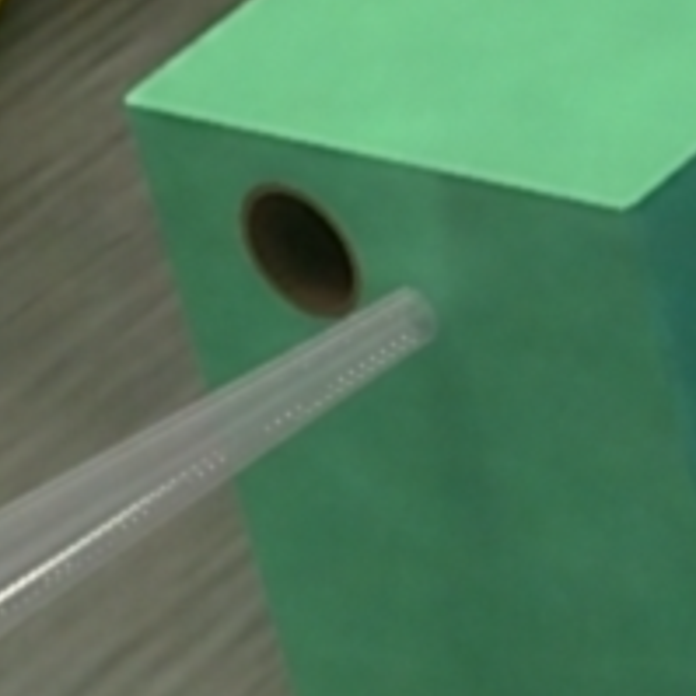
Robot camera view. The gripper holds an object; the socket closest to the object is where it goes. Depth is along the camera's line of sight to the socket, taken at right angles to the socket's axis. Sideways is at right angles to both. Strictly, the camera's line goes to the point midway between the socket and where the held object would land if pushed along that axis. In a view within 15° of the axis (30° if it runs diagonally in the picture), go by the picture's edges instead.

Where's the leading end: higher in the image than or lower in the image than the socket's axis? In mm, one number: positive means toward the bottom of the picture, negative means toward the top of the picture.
+7
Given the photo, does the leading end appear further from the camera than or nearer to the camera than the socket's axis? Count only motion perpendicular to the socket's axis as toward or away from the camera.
Nearer
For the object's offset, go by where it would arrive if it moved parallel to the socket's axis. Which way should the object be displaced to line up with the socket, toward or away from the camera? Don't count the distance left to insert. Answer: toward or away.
away
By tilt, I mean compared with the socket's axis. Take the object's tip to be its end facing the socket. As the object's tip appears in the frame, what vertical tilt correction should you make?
Tip tilted up
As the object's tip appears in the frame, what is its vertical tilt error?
Tip tilted down
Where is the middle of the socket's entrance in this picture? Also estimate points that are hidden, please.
[300, 251]
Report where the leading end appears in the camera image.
[416, 313]
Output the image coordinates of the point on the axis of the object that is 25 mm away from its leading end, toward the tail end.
[79, 521]
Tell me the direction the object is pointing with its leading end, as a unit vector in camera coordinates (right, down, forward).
[0.71, -0.44, 0.54]
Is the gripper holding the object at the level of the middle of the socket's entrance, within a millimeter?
Yes
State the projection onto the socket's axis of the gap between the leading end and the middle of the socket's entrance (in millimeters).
1 mm
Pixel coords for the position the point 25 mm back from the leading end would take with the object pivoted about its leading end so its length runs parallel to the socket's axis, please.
[116, 559]
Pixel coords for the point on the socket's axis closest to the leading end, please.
[290, 259]
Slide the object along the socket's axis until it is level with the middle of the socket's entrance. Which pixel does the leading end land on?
[426, 305]
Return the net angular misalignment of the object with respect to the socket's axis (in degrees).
6°
